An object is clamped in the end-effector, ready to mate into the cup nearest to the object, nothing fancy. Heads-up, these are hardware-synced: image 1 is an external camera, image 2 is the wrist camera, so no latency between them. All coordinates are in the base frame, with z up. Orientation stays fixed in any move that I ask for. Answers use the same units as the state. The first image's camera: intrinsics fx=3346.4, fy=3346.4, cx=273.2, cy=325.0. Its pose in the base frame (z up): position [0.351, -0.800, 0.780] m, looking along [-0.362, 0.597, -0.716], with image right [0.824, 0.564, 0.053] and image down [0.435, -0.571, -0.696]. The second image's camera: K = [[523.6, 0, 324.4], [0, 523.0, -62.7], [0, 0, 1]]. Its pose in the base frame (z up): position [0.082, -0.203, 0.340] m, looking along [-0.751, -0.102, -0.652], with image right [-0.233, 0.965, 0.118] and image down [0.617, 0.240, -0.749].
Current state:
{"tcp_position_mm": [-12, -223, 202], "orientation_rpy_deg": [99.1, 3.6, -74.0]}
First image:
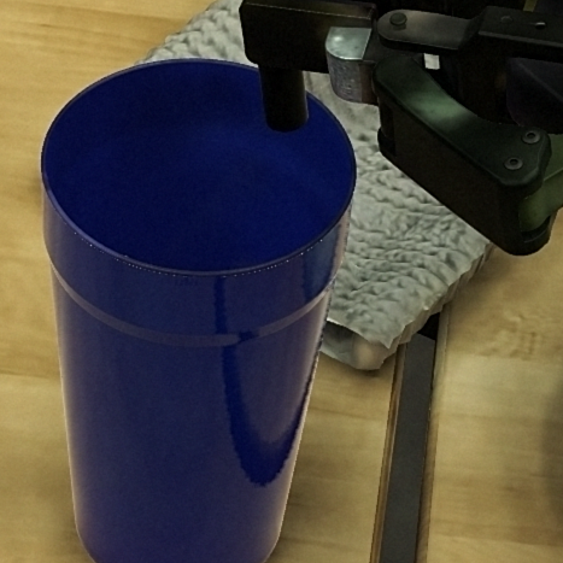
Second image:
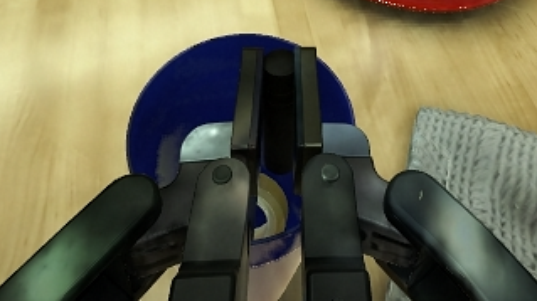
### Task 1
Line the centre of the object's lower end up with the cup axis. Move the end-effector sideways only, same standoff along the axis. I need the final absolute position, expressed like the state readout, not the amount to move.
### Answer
[-28, -241, 202]
